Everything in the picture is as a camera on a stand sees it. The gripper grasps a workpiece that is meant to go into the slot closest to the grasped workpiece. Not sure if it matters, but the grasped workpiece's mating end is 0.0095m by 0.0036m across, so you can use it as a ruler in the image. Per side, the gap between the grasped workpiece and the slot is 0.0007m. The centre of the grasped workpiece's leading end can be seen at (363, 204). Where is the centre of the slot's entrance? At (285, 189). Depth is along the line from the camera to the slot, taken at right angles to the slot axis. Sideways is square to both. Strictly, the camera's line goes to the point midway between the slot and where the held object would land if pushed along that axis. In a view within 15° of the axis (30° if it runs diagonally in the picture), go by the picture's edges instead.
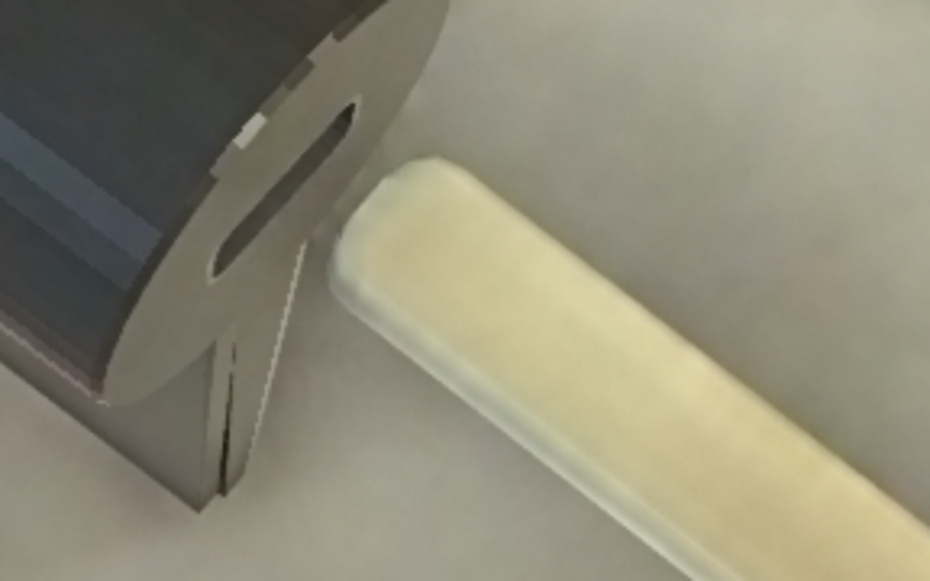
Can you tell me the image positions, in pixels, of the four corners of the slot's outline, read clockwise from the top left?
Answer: (357, 94), (349, 134), (211, 285), (216, 248)

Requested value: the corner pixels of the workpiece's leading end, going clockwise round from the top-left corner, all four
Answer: (422, 131), (410, 154), (304, 277), (315, 255)

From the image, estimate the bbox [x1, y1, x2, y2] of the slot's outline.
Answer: [211, 94, 357, 285]

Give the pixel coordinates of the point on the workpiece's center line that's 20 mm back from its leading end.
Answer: (661, 435)

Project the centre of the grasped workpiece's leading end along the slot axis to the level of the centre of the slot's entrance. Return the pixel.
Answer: (314, 167)

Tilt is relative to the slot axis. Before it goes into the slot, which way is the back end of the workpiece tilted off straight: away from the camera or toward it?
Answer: The back end is tilted 6° away from the camera.

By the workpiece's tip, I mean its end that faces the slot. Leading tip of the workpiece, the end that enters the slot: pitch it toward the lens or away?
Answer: Away

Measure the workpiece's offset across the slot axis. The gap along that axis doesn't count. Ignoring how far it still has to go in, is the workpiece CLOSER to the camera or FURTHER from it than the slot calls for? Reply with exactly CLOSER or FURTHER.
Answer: FURTHER

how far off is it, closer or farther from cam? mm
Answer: farther, 2.7 mm

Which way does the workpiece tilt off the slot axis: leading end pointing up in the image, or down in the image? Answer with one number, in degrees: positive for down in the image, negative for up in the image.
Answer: -1
